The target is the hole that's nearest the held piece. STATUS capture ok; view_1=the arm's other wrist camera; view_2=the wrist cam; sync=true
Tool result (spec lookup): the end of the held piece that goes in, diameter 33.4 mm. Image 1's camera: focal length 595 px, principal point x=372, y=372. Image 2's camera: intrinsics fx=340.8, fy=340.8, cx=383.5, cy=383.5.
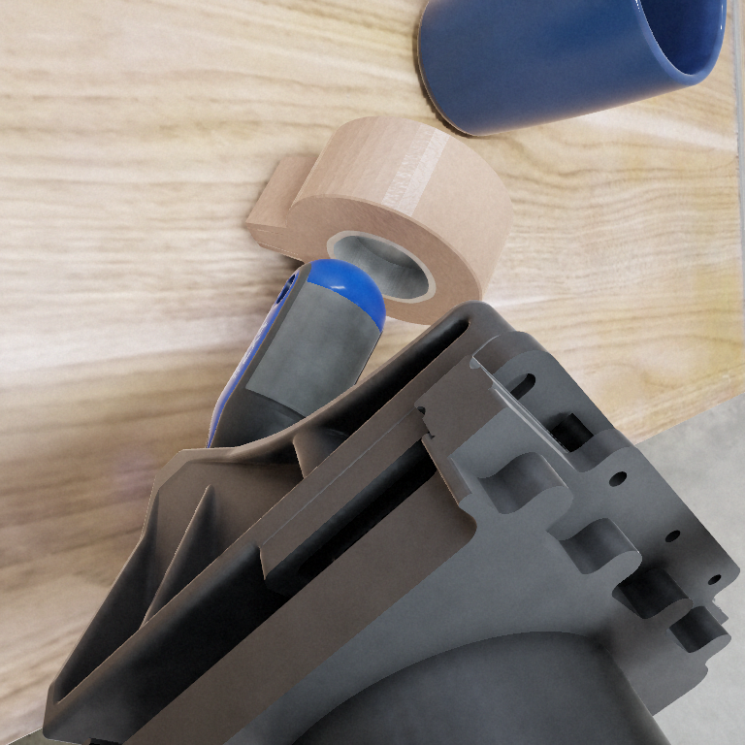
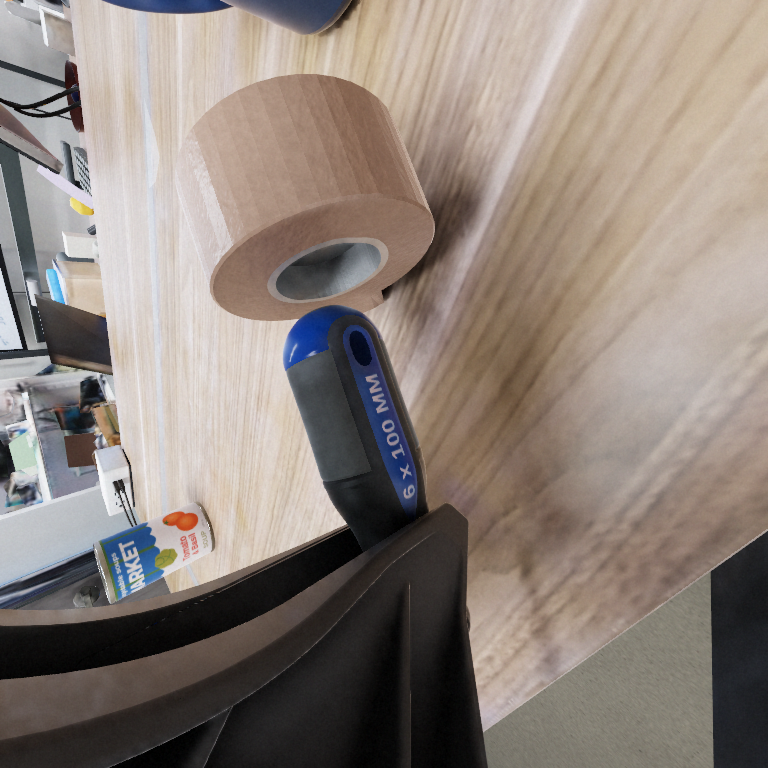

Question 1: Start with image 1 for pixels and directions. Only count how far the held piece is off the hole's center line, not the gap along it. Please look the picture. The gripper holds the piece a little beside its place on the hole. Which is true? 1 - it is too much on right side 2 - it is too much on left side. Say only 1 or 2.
2

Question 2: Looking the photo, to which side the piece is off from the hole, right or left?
Left

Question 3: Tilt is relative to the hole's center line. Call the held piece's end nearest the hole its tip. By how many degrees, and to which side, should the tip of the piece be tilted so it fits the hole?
2° to the left

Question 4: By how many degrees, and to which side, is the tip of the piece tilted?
2° to the right

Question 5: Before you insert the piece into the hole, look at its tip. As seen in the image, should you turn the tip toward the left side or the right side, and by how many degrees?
The left side, 2 degrees

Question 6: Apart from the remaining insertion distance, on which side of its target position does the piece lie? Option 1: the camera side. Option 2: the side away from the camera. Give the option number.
1

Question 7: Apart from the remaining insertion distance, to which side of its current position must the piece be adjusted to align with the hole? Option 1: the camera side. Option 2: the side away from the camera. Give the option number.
2

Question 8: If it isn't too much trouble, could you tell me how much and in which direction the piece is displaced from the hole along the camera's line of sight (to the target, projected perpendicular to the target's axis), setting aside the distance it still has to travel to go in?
5.8 mm toward the camera
